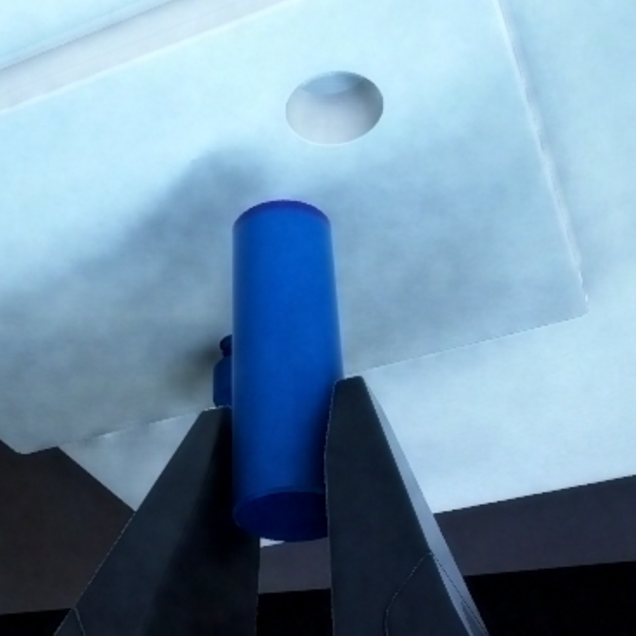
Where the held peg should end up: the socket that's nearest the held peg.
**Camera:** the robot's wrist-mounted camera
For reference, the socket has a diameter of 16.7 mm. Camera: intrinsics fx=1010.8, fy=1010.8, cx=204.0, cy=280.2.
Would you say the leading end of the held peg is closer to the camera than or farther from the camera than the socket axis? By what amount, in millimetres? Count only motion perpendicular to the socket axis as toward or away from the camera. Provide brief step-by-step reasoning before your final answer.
Leading end at [281, 231], socket at [334, 110]
Gap along the axis ≈ 25.8 mm
Pushed straight in, it lands at [274, 120]
Its miss has a component of 4.3 px farther from the camera
Scale that way ≈ 4.26 px/mm
Offset = 4.3 / 4.26 = 1.0 mm
Answer: Farther, 1.0 mm
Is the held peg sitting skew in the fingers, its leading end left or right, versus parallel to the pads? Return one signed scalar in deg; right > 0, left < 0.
-1
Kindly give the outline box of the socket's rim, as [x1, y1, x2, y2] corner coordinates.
[286, 72, 381, 145]
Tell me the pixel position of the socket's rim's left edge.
[285, 115]
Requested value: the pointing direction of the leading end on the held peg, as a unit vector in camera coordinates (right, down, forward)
[0.01, -0.79, 0.62]
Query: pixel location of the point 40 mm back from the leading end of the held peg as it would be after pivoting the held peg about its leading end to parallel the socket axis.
[295, 455]
